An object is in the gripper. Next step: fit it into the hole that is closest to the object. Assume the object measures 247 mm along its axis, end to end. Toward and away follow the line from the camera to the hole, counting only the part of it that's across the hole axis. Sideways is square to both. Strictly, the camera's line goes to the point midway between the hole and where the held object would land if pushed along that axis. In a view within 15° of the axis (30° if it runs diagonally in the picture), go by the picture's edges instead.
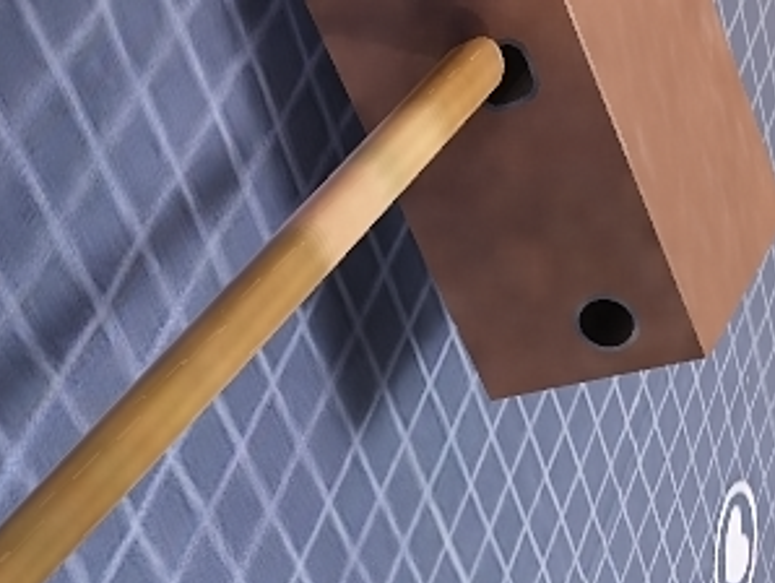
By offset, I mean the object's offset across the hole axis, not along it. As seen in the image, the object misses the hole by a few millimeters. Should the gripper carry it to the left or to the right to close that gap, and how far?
To the right, 3.5 mm
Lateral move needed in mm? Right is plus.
3.5 mm
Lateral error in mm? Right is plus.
-3.5 mm
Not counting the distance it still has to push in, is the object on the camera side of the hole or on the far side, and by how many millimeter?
On the camera side, 3.0 mm.
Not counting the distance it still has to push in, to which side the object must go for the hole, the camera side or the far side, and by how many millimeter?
To the far side, 3.0 mm.
